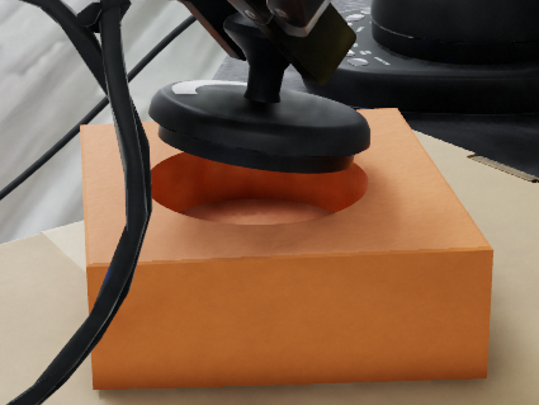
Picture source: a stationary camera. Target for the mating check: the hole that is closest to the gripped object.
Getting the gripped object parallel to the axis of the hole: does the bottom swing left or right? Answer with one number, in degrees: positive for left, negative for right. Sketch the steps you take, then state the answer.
Bottom at (254, 146)
30 mm back along its center line: (267, 62)
If it were straight, that would be at (253, 65)
The difference has a component of 14.6 px right
At about 2.99 px/mm, that's 14.6 / 2.99 = 4.9 mm
Its upper end leans asin(4.9 / 30) = 9° that way, so its bottom points left
So: -9
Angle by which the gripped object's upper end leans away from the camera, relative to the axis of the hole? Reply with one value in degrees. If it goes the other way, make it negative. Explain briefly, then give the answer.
If it were straight, the gripped object would be seen about 69° from end-on
It's seen about 78° from end-on
Its upper end leans 78 - 69 = 9° farther from the camera, so its bottom points closer to the camera
So: 9
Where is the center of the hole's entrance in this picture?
(254, 180)
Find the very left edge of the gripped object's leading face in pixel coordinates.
(157, 132)
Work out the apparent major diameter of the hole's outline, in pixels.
224 px
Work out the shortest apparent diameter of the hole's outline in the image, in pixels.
83 px
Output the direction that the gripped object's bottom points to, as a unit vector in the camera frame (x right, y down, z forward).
[-0.10, 0.97, 0.24]
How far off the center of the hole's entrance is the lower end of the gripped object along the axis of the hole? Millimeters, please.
12.4 mm
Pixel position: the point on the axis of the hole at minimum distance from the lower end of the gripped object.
(254, 147)
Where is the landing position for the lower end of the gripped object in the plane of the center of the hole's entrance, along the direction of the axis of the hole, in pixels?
(254, 179)
